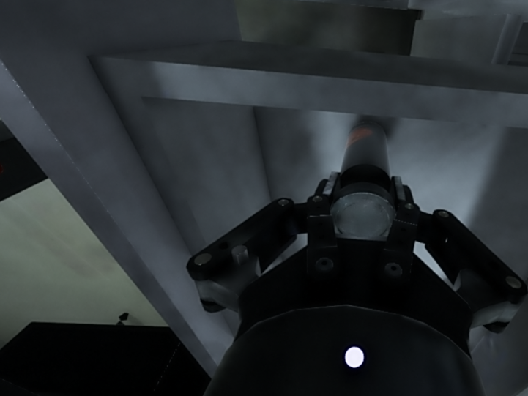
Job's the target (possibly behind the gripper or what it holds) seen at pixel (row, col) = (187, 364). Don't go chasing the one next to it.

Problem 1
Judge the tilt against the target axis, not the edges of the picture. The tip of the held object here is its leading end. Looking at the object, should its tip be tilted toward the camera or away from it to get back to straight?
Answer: toward

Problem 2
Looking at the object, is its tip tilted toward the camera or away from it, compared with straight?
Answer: away

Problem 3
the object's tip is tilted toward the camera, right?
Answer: no

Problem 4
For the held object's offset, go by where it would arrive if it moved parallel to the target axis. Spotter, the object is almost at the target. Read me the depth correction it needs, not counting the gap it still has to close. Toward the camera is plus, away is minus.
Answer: -2.1 mm

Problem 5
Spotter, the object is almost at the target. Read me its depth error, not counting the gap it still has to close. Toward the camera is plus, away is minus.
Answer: +2.1 mm
